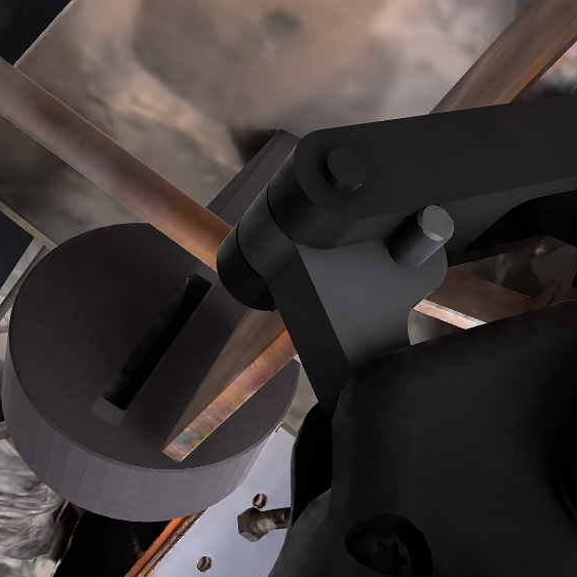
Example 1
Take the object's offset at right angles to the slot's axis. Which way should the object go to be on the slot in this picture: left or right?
left
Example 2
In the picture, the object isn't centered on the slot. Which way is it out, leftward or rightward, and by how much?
Rightward, 18 mm
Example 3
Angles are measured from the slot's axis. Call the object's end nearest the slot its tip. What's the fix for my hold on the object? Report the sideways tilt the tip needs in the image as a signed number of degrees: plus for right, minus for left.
11°
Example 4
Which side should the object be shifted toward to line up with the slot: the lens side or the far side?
the far side
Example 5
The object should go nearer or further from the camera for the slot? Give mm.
Further, 13 mm.
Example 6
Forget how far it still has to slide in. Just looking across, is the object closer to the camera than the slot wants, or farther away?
closer
